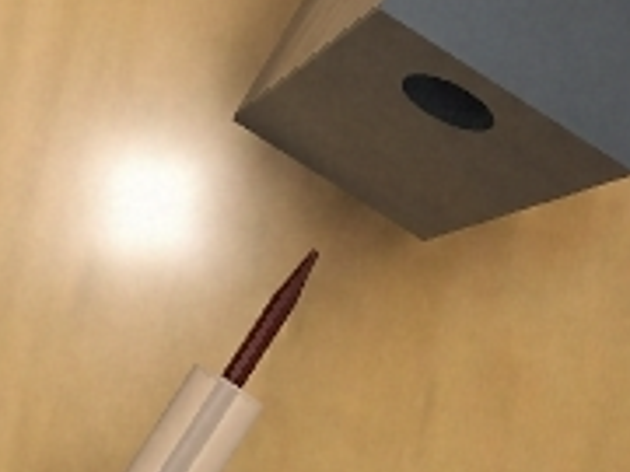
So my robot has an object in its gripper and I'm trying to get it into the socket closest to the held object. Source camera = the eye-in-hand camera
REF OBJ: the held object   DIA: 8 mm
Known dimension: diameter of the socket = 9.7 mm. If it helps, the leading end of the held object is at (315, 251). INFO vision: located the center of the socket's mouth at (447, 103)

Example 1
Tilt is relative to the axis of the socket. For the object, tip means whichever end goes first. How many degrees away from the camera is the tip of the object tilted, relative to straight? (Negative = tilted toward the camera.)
-4.1°

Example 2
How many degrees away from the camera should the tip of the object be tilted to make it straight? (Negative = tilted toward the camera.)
4.1°

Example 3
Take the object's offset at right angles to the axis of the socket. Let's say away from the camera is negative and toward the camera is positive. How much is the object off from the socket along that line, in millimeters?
-5.4 mm

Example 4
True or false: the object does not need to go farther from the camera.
True

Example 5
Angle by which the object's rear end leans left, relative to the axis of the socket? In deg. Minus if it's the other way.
2.5
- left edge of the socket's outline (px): (402, 79)
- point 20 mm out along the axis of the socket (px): (346, 276)
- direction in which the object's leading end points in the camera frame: [0.55, -0.83, 0.04]
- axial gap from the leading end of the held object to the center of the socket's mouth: 17.9 mm
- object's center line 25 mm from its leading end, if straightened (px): (189, 466)
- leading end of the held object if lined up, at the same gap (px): (357, 257)
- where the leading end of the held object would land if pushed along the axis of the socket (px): (402, 103)
